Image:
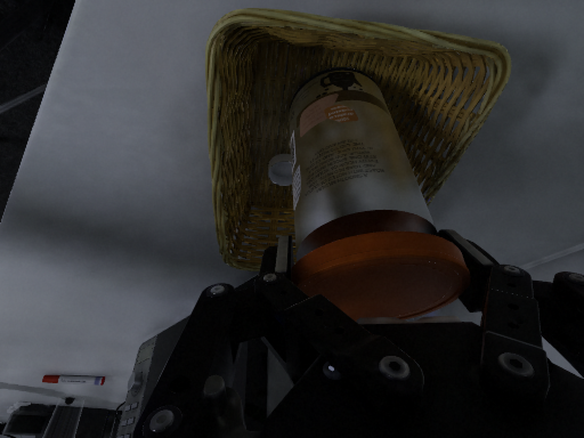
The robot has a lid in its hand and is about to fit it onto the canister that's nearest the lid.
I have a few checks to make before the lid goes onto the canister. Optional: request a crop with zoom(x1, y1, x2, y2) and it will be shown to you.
zoom(230, 120, 490, 380)
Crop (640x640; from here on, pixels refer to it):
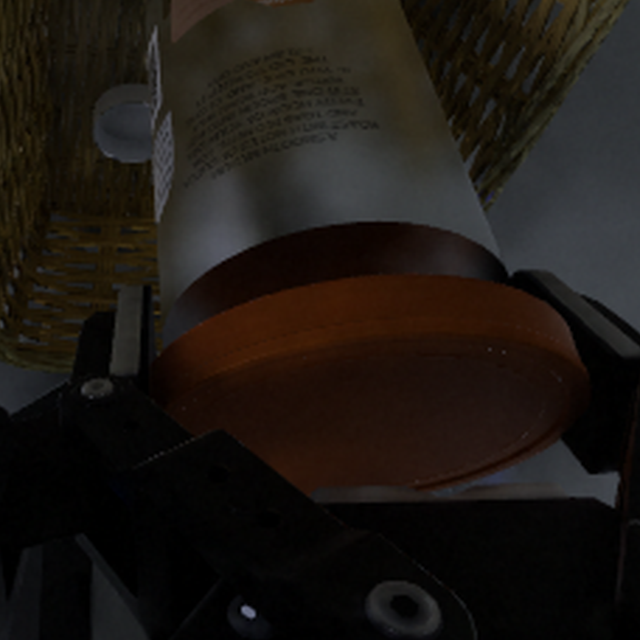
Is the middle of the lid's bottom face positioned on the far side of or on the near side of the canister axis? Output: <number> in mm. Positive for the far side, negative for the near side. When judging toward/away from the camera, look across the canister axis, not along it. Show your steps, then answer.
Leading end at (347, 388), canister at (333, 332)
Gap along the axis ≈ 19.6 mm
Pushed straight on, it lands at (328, 299)
Its miss has a component of 32.6 px to the near side
Scale that way ≈ 2.59 px/mm
Offset = 32.6 / 2.59 = 12.6 mm
Answer: -12.6
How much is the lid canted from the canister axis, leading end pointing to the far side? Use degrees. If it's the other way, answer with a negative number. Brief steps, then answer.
Leading end at (347, 388)
10 mm back along its center line: (357, 440)
If it were straight, that would be at (358, 439)
The difference has a component of 1.1 px to the far side
At about 2.33 px/mm, that's 1.1 / 2.33 = 0.5 mm
Its rear end leans asin(0.5 / 10) = 3° that way, so its leading end points to the near side
Answer: -3
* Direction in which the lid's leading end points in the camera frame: [-0.03, -0.81, 0.59]
